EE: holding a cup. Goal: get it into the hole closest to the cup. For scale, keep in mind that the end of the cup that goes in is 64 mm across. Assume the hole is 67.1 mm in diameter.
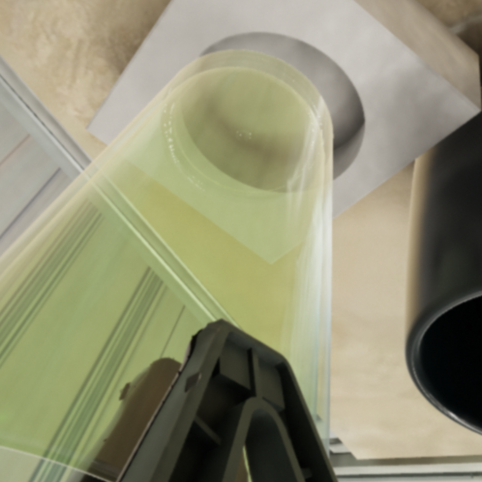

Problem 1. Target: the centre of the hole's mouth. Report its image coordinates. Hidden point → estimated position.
[269, 119]
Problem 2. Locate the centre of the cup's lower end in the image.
[245, 130]
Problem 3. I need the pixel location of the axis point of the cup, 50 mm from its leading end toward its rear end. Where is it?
[208, 218]
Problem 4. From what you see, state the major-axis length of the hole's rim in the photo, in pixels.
189 px
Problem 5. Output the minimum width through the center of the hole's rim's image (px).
153 px
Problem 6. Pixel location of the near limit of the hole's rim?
[306, 42]
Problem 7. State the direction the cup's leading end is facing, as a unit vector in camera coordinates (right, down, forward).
[0.21, -0.54, 0.82]
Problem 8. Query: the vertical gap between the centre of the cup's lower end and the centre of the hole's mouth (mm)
7.2 mm
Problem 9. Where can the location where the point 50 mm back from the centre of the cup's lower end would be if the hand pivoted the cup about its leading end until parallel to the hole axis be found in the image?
[196, 227]
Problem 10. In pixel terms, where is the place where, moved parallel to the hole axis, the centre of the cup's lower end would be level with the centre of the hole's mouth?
[250, 119]
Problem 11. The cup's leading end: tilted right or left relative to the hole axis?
left
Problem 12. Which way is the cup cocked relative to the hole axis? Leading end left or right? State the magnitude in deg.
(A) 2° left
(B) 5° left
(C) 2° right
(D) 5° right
A
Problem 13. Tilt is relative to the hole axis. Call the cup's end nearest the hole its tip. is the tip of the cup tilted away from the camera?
yes
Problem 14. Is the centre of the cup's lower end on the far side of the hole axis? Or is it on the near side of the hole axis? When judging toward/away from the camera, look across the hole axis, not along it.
far side
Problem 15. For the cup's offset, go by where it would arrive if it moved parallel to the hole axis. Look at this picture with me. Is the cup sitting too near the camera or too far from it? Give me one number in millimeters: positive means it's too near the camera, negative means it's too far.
-3.3 mm
